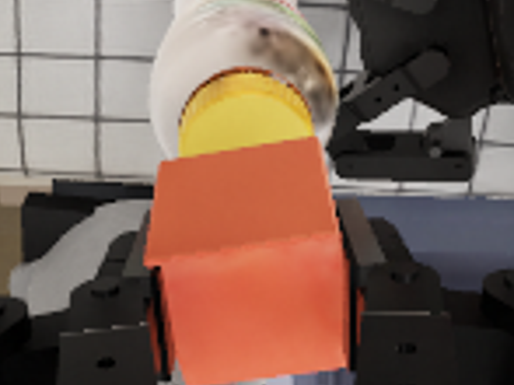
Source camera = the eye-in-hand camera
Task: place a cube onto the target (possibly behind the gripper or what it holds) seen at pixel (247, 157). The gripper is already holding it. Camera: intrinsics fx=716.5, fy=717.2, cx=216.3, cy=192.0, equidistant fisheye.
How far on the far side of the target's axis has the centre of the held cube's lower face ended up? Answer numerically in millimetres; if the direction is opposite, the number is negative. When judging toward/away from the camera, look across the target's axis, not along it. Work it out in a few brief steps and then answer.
Leading end at (251, 212), target at (247, 157)
Gap along the axis ≈ 37.4 mm
Pushed straight on, it lands at (246, 145)
Its miss has a component of 11.7 px toward the camera
Scale that way ≈ 3.32 px/mm
Offset = 11.7 / 3.32 = 3.5 mm
=> -3.5
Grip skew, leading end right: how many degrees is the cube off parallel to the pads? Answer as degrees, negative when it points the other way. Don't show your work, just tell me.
0
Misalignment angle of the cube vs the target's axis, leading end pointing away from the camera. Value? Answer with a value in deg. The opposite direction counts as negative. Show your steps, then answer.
If it were straight, the cube would be seen about 29° from end-on
It's seen about 36° from end-on
Its rear end leans 36 - 29 = 7° away from the camera, so its leading end points toward the camera
=> -7
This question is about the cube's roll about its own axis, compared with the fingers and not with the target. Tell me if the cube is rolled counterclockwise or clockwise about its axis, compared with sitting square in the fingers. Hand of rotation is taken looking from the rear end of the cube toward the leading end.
counterclockwise
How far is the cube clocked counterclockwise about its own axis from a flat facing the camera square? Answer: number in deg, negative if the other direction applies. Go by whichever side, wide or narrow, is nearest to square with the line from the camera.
8
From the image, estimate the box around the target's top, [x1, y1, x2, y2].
[180, 93, 315, 215]
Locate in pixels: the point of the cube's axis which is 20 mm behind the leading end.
(254, 269)
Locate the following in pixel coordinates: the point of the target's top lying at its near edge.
(243, 92)
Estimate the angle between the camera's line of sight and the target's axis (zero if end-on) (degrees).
25
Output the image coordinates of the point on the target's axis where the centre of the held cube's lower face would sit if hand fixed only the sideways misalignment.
(252, 225)
